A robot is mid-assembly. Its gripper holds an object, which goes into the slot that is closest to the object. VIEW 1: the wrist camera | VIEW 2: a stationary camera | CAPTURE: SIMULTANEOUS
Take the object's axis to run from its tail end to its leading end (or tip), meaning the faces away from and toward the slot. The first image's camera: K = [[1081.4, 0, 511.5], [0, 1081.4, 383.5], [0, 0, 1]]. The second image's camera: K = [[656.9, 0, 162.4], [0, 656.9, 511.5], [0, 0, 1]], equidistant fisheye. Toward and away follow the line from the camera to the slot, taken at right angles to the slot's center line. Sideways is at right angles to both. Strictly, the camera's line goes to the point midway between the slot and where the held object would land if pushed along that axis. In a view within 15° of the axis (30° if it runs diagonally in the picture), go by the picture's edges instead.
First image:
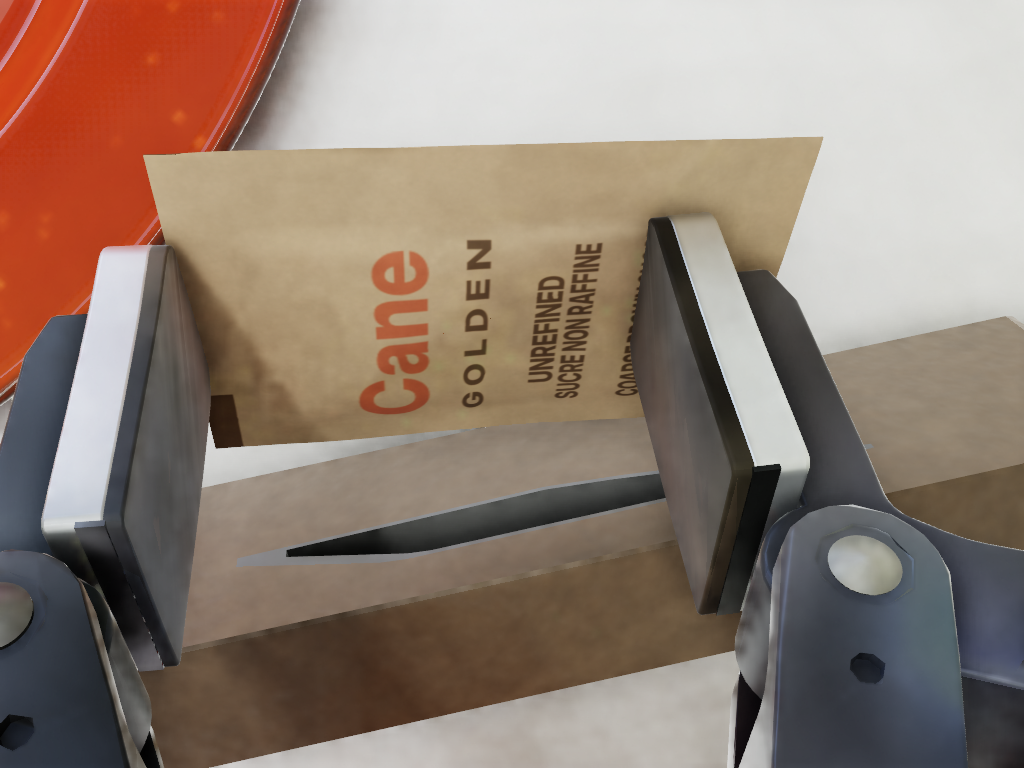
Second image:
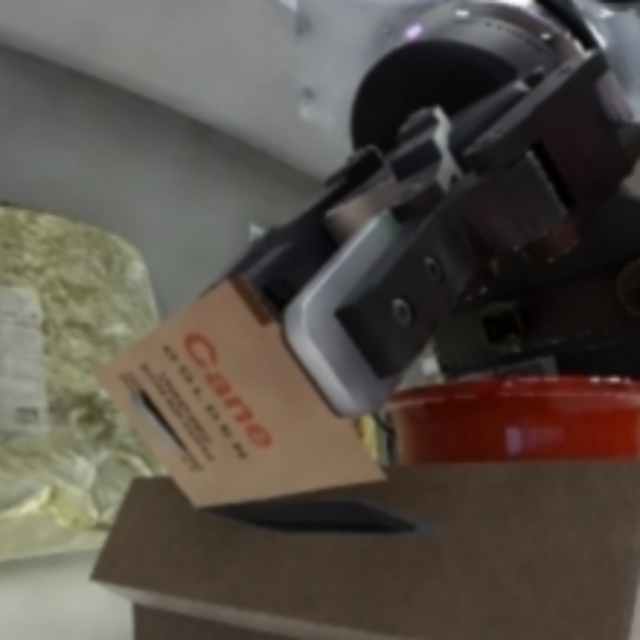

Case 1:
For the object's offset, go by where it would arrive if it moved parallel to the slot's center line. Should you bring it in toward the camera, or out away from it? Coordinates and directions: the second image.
Out away from it
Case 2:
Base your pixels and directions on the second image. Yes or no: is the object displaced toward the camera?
Yes
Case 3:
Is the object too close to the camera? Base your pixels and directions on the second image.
Yes.
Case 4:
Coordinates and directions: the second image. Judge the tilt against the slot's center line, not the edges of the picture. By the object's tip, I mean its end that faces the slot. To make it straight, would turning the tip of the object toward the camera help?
No
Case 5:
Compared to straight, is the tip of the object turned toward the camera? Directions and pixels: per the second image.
Yes
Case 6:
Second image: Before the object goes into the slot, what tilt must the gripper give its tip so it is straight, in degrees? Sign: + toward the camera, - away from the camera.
-18°
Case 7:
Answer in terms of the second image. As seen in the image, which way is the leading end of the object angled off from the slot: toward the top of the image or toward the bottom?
bottom
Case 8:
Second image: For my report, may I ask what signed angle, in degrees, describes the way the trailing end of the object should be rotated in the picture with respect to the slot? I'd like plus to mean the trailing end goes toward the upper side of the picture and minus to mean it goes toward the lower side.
-16°
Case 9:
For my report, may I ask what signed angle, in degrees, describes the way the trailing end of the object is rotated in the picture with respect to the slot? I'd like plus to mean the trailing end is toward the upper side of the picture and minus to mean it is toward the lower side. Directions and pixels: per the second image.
+16°
